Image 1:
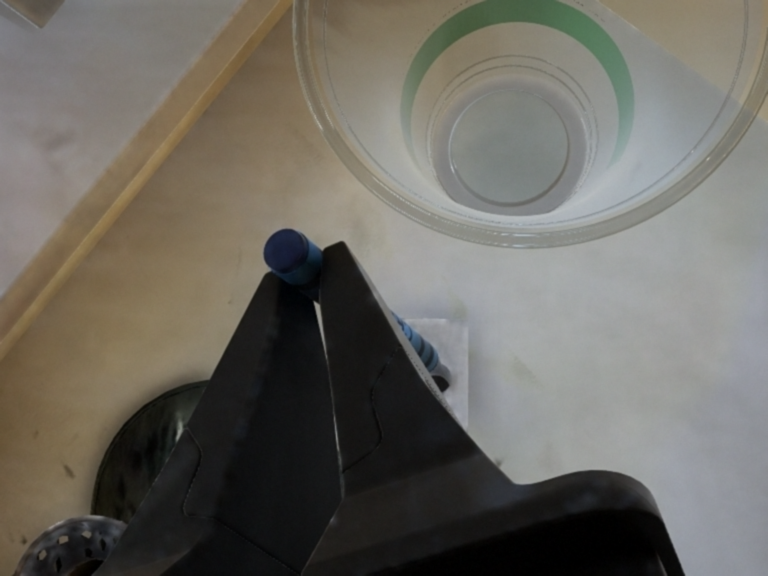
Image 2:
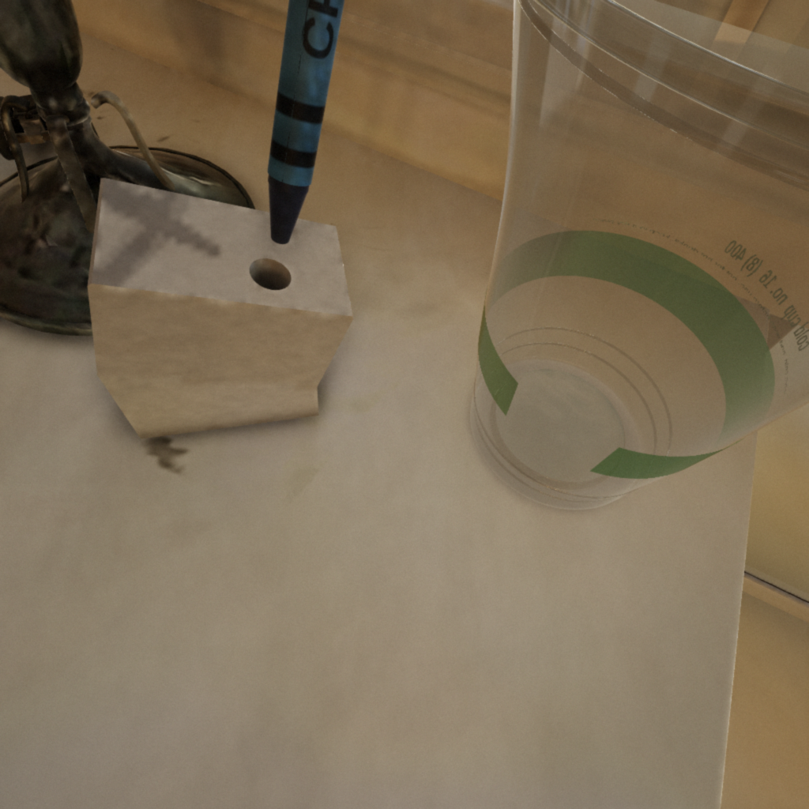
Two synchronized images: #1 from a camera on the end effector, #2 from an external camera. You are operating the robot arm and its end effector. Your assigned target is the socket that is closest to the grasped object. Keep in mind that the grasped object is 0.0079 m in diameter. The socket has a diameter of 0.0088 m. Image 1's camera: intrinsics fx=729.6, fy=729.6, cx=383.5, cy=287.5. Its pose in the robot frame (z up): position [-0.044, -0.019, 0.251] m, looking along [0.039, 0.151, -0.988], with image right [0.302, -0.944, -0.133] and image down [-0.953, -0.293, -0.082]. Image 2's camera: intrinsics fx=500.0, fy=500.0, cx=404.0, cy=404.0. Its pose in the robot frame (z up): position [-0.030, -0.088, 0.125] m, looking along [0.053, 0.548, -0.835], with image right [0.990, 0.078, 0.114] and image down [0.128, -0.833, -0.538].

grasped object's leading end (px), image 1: (437, 369)
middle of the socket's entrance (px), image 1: (435, 377)
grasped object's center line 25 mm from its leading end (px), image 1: (405, 344)
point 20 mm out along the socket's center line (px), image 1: (436, 357)
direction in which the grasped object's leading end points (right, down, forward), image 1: [0.36, 0.32, 0.88]
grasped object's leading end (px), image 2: (279, 241)
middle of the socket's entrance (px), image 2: (270, 274)
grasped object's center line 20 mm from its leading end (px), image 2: (296, 132)
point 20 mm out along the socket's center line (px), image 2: (293, 197)
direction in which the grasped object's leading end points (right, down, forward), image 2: [-0.30, 0.73, 0.61]
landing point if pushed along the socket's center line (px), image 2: (269, 275)
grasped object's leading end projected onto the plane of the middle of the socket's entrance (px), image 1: (436, 378)
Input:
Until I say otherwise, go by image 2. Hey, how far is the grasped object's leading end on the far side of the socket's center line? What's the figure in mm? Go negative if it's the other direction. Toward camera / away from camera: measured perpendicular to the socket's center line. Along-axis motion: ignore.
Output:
0
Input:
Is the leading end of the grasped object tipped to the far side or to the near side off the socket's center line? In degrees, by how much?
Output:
near side, 16.3 deg
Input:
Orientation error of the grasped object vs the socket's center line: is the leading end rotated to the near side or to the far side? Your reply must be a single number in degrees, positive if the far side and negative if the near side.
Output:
-16.3
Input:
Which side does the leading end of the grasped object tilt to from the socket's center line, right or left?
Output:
right
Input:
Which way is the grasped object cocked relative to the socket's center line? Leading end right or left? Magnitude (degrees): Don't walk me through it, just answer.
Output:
right, 6.9 deg
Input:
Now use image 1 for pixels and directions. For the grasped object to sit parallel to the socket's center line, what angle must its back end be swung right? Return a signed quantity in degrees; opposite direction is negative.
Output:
17.6
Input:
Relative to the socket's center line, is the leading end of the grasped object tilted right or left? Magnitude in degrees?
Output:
right, 17.6 deg
